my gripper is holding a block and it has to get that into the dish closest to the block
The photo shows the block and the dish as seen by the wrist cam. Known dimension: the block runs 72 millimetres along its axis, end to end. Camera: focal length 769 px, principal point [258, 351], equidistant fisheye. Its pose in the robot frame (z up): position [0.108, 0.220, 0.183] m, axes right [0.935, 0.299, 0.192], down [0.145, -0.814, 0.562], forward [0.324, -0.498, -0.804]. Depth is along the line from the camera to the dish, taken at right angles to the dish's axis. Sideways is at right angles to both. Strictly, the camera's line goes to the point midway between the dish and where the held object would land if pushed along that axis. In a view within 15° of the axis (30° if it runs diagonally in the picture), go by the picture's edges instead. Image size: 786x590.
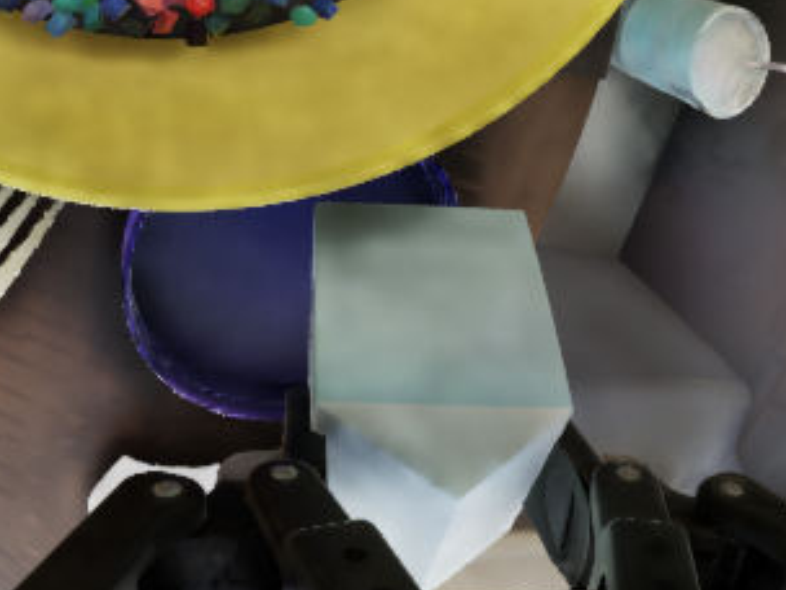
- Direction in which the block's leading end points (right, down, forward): [0.07, -0.78, 0.62]
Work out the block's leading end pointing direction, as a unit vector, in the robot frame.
[0.16, 0.35, -0.92]
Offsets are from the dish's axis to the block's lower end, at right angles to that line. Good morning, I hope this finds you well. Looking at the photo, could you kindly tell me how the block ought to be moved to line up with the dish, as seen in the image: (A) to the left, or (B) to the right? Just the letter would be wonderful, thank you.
A
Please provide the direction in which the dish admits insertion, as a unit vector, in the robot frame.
[0.00, 0.00, -1.00]
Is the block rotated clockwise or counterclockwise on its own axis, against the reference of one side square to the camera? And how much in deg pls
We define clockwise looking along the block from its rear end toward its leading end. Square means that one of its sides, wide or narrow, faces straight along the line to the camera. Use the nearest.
9.7° clockwise
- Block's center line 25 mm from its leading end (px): [414, 361]
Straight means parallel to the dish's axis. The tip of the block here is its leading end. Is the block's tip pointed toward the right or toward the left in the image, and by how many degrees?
Toward the right, 21.3°
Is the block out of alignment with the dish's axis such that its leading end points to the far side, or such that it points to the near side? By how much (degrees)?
7.2° to the near side
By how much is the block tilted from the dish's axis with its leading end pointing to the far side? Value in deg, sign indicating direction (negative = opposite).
-7.2
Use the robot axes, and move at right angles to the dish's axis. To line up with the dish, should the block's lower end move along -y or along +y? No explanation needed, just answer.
-y
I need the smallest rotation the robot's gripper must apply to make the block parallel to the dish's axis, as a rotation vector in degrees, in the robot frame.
[-20, 9, 0]
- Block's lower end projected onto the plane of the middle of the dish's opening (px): [389, 254]
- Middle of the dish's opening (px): [300, 280]
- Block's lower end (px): [408, 281]
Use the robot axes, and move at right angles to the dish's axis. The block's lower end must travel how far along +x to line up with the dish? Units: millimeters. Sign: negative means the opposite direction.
-20.7
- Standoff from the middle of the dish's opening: 14.2 mm
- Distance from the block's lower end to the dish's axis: 24.2 mm
